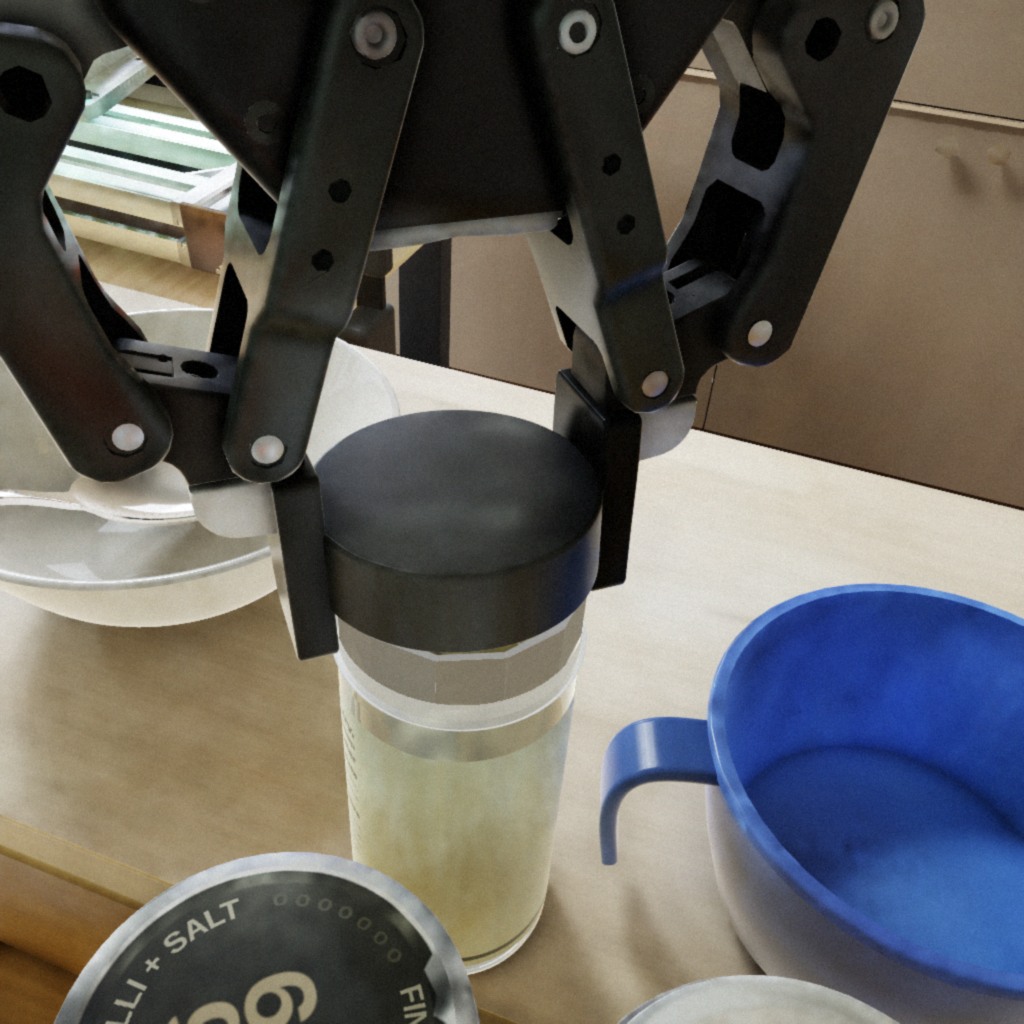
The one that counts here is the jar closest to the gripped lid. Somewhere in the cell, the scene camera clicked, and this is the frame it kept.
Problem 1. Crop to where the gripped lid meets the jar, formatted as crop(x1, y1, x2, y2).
crop(200, 250, 740, 790)
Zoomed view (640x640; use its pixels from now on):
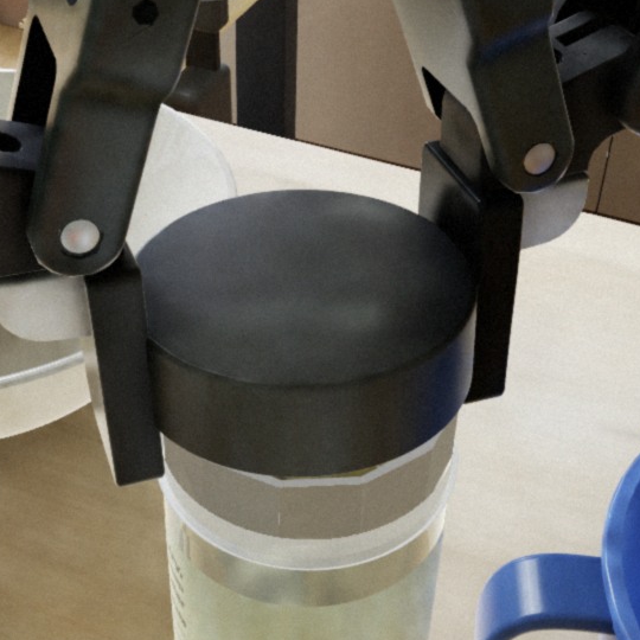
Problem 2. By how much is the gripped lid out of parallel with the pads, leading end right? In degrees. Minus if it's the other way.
0
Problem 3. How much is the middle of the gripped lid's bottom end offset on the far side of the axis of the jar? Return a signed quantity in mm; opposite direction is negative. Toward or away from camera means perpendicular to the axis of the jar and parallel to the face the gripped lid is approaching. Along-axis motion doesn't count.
2
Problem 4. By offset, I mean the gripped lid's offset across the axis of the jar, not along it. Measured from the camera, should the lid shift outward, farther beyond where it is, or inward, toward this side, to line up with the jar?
Inward
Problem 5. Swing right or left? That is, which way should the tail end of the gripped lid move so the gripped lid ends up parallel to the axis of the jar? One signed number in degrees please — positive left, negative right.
-2
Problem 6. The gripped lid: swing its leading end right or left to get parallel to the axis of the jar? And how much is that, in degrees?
2° left
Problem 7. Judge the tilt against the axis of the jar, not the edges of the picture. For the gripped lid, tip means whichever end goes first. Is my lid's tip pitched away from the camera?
No.
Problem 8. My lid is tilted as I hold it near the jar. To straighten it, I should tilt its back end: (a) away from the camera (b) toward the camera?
b
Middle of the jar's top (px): (310, 377)
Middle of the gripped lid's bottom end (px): (302, 360)
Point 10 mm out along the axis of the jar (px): (311, 326)
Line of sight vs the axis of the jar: 48°
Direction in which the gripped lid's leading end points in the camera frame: [-0.02, 0.82, 0.58]
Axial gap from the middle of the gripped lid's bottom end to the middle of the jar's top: 2 mm
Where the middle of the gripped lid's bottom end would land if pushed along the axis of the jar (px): (302, 370)
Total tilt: 4°
